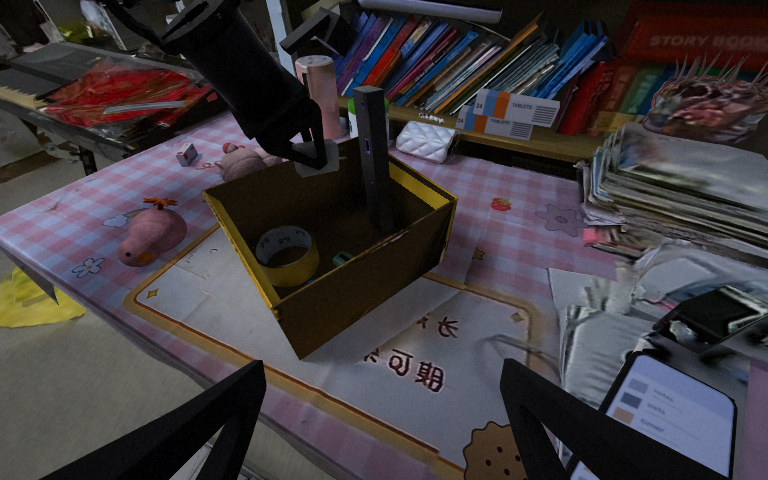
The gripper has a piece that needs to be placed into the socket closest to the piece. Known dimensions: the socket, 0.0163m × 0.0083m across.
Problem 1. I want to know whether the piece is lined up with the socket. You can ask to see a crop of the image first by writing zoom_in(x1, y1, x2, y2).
zoom_in(310, 100, 410, 200)
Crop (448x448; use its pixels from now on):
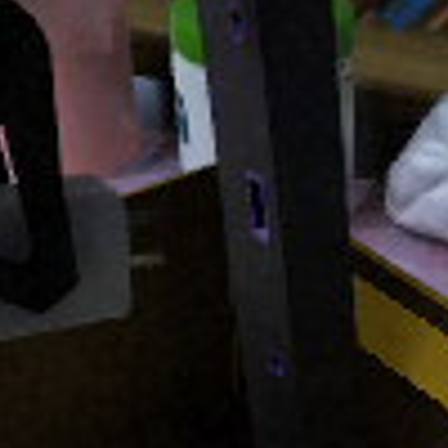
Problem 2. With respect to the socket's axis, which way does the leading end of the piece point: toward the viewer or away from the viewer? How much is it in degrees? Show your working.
If it were straight, the piece would be seen about 70° from end-on
It's seen about 66° from end-on
Its back end leans 70 - 66 = 4° toward the viewer, so its leading end points away from the viewer
So: away, 4 degrees
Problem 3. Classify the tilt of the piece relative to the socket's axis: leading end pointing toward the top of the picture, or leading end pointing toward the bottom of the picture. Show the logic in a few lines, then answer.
Leading end at x=161, y=236
30 mm back along its center line: x=63, y=252
If it were straight, that would be at x=63, y=264
The difference has a component of 11.1 px toward the top of the picture
At about 3.81 px/mm, that's 11.1 / 3.81 = 2.9 mm
Its back end leans asin(2.9 / 30) = 6° that way, so its leading end points toward the bottom of the picture
So: down
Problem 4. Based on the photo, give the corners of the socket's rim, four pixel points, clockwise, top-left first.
x=247, y=176, x=261, y=183, x=267, y=238, x=254, y=230
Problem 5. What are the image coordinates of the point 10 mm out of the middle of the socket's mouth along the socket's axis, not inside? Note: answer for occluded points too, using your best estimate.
x=227, y=216
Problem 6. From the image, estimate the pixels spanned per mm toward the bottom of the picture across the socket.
3.6
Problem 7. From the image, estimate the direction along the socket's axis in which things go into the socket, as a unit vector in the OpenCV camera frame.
[0.86, -0.37, 0.35]
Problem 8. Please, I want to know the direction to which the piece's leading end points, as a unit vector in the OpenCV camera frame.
[0.84, -0.29, 0.46]
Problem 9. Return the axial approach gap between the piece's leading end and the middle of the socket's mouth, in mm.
29.4 mm
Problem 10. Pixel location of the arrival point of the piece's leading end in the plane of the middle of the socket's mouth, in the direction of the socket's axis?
x=251, y=210
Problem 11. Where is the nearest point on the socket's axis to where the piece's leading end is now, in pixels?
x=166, y=233
